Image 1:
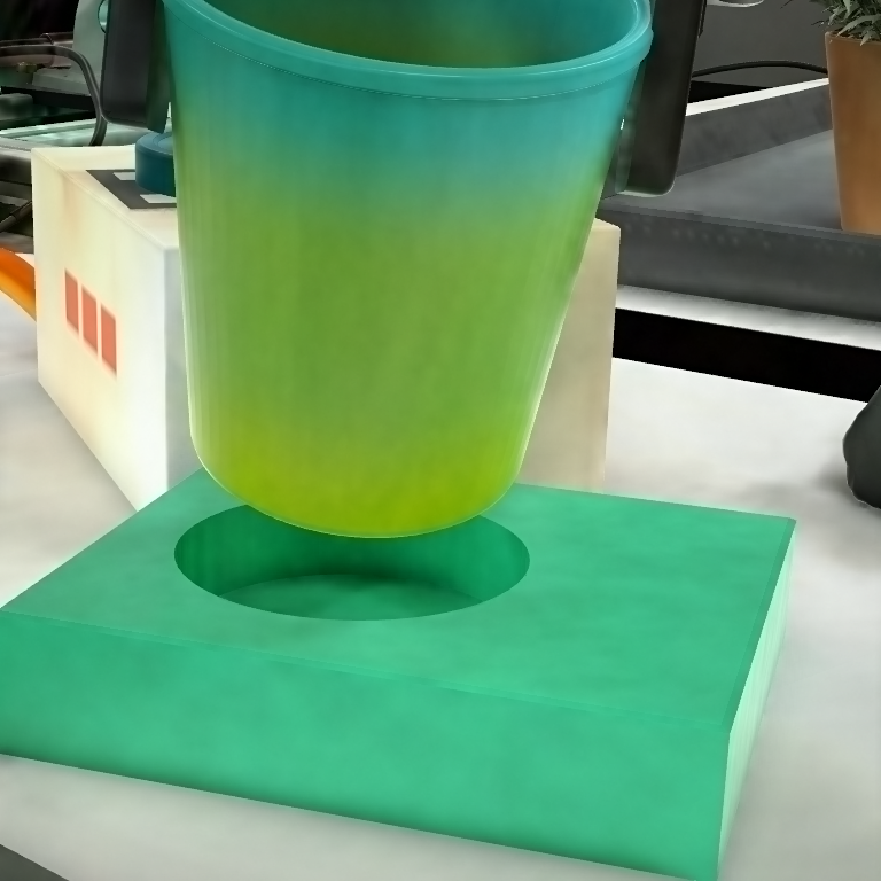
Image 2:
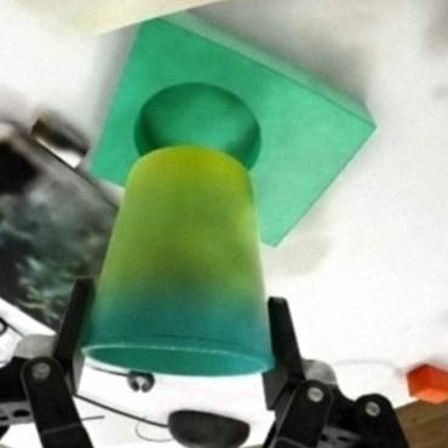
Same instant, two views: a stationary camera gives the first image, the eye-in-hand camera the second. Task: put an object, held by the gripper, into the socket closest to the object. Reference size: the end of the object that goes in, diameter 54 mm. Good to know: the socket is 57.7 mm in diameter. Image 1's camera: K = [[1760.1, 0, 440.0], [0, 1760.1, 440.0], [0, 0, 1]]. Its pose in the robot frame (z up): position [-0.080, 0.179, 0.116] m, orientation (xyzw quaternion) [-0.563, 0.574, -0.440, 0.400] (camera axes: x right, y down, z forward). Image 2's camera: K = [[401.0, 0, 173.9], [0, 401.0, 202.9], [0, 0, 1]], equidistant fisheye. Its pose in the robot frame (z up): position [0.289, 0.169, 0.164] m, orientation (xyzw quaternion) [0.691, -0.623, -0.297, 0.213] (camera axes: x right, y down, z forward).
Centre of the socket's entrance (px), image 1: [353, 551]
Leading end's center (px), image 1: [356, 445]
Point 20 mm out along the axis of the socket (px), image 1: [355, 433]
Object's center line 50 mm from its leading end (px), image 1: [389, 150]
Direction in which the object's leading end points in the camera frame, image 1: [-0.12, 0.83, 0.55]
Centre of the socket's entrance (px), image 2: [196, 140]
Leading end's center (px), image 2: [190, 181]
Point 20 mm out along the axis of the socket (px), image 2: [191, 167]
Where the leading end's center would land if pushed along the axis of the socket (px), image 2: [195, 154]
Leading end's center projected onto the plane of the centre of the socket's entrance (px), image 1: [353, 567]
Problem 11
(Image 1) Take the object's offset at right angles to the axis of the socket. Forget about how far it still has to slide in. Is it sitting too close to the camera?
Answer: Yes
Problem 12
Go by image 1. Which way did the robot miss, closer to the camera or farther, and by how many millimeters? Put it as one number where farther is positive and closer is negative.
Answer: -7 mm
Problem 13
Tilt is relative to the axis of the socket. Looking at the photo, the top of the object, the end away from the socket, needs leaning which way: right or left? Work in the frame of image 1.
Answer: left
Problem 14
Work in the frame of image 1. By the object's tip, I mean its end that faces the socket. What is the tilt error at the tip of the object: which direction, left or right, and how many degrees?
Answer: Left, 4°
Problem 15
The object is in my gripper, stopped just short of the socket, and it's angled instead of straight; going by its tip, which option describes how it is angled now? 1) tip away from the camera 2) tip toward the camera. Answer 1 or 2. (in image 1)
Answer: 1
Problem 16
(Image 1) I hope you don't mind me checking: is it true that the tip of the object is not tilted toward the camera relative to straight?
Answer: Yes
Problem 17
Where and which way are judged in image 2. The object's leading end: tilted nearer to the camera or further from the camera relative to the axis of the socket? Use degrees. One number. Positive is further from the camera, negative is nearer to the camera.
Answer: -16
